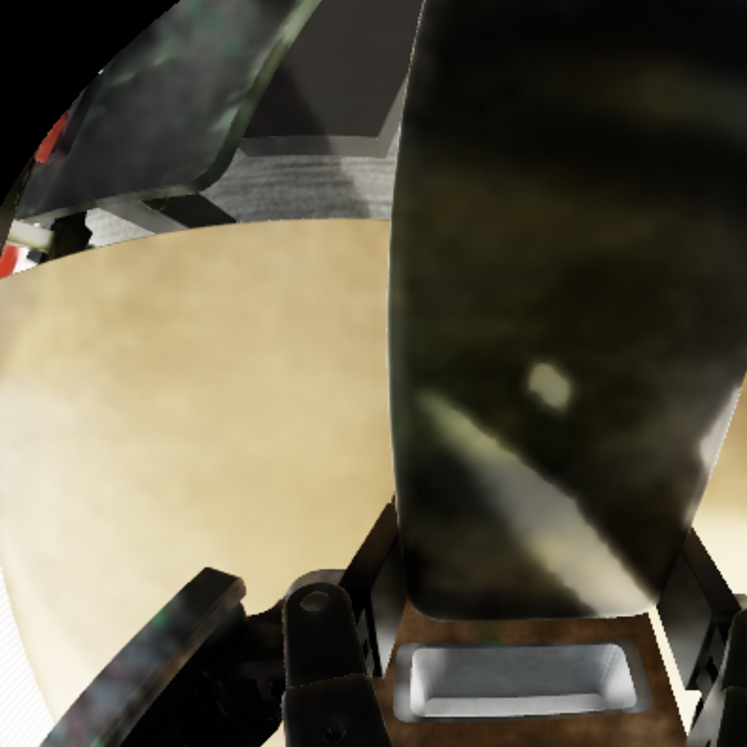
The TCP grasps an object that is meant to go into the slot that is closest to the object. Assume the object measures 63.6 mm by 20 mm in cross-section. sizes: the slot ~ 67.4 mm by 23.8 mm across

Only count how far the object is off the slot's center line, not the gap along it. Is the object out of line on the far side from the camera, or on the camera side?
On the far side from the camera, 8.6 mm.

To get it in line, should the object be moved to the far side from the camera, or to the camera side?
To the camera side, 8.6 mm.

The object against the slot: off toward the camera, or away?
away
